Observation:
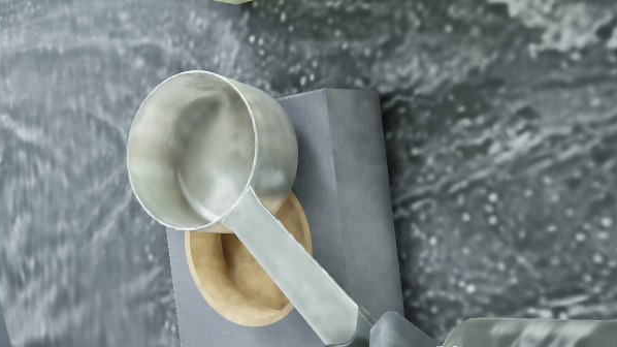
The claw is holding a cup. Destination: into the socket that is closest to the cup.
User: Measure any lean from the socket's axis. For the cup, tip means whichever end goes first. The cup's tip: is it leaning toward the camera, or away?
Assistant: away
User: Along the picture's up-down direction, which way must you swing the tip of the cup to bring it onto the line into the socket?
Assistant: Upward
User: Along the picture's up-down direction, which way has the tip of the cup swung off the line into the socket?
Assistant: Downward
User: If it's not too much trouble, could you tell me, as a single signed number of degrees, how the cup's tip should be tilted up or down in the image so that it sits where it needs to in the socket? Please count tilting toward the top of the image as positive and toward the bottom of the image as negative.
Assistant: +8°
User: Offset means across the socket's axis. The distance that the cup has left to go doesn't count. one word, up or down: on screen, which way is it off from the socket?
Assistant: up
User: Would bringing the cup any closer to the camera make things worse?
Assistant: Yes
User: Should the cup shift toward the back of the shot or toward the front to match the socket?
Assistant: Toward the back
